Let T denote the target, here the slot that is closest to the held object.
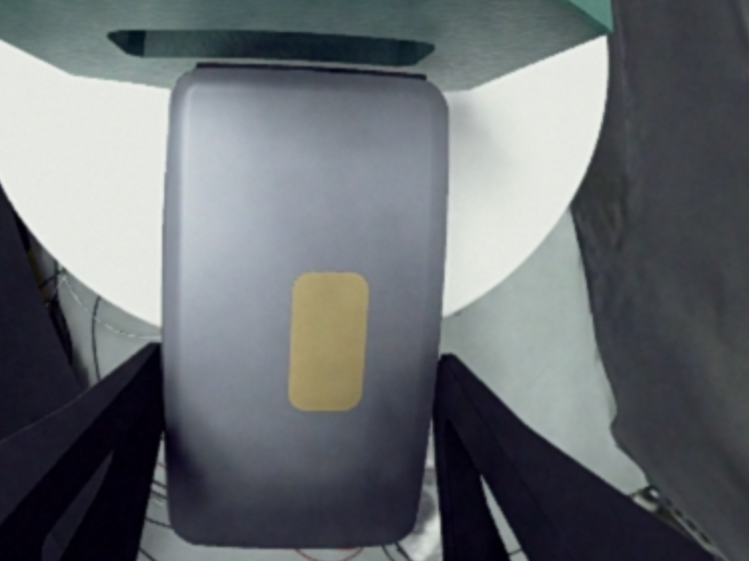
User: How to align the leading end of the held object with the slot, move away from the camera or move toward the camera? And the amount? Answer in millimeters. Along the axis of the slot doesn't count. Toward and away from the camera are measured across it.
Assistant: 10 mm toward
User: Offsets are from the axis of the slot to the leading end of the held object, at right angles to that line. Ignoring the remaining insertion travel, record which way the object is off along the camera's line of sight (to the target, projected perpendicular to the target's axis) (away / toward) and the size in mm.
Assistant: Away, 10 mm
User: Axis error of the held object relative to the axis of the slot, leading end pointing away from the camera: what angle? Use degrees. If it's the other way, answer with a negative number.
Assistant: 4
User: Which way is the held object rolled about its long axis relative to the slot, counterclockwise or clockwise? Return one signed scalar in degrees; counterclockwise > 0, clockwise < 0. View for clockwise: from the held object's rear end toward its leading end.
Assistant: 0
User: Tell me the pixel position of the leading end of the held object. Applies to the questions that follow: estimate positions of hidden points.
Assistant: (310, 73)
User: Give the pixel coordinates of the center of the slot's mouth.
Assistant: (270, 46)
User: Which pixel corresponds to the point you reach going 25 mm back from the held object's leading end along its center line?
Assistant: (307, 180)
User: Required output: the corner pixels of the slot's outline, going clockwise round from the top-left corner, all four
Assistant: (99, 30), (443, 43), (410, 68), (130, 57)
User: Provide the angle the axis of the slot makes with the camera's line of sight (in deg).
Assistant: 75
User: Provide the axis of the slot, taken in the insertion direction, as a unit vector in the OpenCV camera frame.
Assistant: [0.04, -1.00, -0.05]
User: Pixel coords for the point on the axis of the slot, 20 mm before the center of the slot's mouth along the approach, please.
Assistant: (267, 139)
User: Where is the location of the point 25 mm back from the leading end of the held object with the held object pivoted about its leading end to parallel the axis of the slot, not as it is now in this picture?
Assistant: (307, 181)
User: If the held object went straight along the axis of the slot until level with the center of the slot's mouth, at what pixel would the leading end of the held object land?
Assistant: (311, 59)
